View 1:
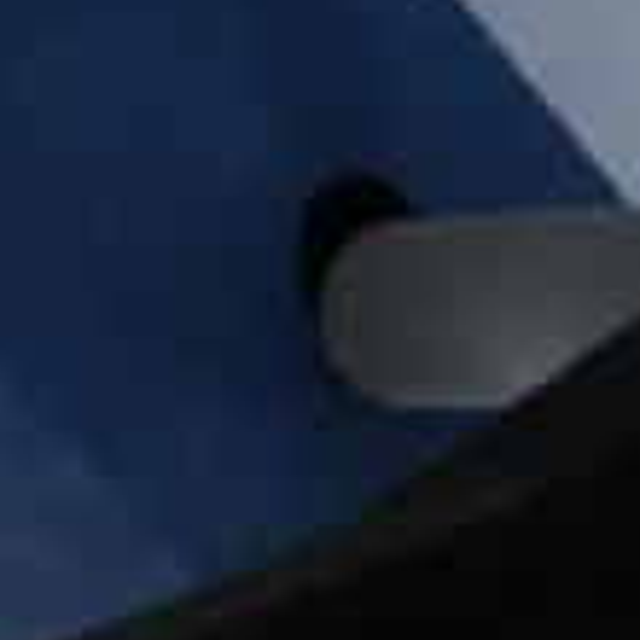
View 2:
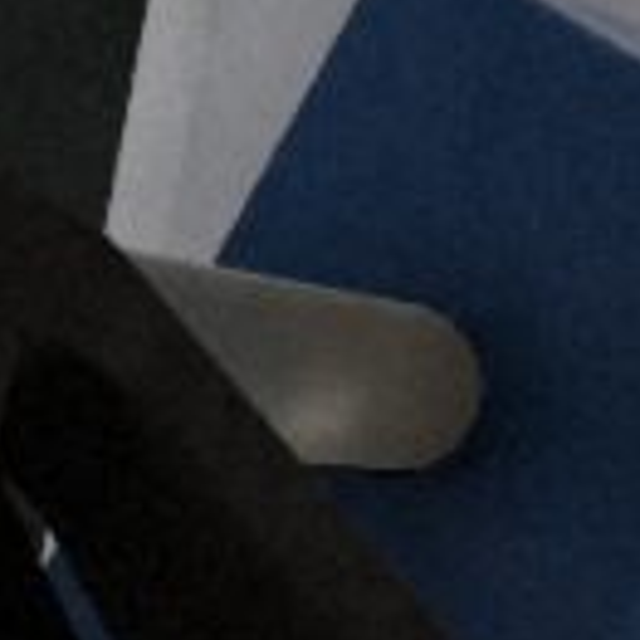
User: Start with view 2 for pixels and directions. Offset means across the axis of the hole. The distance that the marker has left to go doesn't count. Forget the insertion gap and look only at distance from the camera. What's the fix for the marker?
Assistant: Move it away from the camera.

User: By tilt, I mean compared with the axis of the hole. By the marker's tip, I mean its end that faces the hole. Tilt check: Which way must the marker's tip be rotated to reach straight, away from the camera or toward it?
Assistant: The tip must be rotated 9° toward the camera.

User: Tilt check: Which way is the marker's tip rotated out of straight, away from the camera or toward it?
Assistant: The tip is rotated 9° away from the camera.

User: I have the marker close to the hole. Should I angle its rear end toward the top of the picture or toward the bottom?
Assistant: Top
